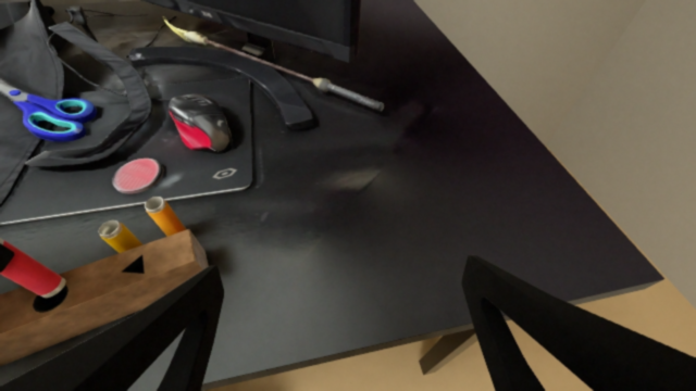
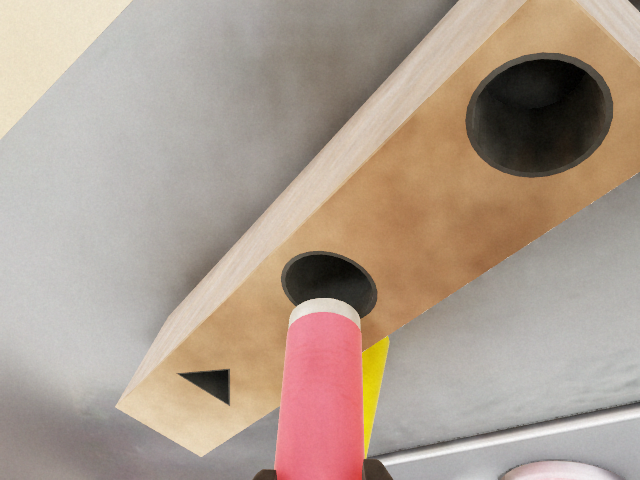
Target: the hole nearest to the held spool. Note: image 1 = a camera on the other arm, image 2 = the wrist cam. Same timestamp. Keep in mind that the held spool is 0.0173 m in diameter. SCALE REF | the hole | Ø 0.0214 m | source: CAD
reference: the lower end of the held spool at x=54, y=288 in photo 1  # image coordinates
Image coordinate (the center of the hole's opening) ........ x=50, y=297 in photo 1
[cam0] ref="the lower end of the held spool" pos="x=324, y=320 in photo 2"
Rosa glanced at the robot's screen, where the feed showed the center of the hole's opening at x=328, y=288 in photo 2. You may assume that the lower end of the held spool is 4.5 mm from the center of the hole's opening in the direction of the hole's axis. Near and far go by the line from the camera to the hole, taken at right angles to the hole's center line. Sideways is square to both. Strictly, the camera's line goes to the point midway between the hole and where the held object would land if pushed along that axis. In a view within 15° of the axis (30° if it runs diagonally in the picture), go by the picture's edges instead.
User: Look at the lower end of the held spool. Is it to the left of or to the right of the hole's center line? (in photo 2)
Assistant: Right

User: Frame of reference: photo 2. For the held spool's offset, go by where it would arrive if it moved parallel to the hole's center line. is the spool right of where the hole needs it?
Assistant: yes

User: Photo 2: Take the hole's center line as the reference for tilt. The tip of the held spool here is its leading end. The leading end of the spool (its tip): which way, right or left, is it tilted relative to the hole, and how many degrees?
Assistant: Left, 11.9°

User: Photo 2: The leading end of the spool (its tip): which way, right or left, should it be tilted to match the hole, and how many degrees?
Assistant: Right, 11.9°

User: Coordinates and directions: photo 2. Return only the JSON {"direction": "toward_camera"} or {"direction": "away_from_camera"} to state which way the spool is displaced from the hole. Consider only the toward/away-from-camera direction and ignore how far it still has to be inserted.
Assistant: {"direction": "away_from_camera"}

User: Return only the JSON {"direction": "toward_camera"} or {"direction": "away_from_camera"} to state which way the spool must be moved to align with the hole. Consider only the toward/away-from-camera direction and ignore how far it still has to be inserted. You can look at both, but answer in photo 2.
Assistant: {"direction": "toward_camera"}
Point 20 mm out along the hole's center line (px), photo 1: x=31, y=287
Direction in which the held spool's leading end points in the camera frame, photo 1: [0.16, 0.70, 0.70]
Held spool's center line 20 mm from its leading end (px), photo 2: x=322, y=392
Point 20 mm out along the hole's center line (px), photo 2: x=306, y=354
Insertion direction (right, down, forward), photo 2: [0.24, -0.63, 0.74]
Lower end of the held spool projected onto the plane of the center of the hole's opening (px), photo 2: x=329, y=307
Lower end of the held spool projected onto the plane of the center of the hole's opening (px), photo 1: x=58, y=290
